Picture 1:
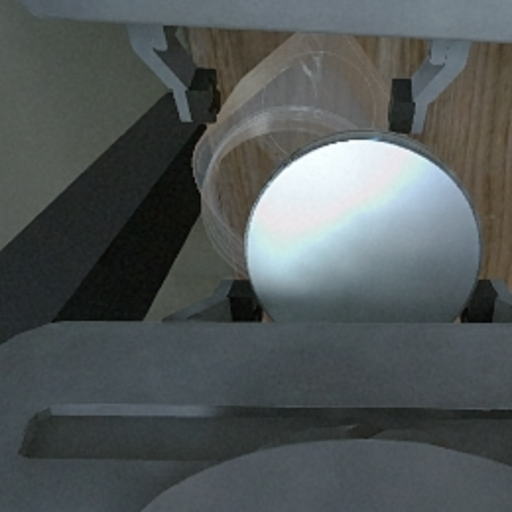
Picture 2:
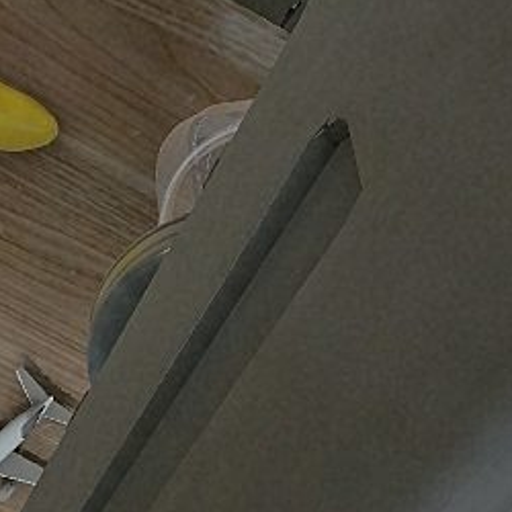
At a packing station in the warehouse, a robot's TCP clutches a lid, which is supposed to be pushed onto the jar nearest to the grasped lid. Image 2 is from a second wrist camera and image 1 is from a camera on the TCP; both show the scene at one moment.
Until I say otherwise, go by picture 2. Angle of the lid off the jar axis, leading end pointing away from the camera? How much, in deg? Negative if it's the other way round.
-6

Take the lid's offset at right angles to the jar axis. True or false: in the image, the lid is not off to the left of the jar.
False

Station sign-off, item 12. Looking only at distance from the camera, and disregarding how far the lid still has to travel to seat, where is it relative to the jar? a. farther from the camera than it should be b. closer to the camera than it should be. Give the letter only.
a

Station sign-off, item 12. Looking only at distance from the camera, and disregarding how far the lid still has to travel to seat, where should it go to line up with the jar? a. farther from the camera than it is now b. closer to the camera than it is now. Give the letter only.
b
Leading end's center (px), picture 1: (361, 245)
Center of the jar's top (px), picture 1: (294, 219)
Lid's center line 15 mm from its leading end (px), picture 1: (361, 260)
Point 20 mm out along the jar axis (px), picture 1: (288, 246)
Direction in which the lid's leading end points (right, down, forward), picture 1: [0.05, -0.40, 0.92]
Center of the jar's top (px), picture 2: (270, 243)
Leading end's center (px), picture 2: (225, 331)
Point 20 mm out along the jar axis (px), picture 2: (271, 264)
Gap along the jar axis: 18.2 mm
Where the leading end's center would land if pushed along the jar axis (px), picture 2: (228, 306)
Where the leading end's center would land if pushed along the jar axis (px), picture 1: (362, 220)
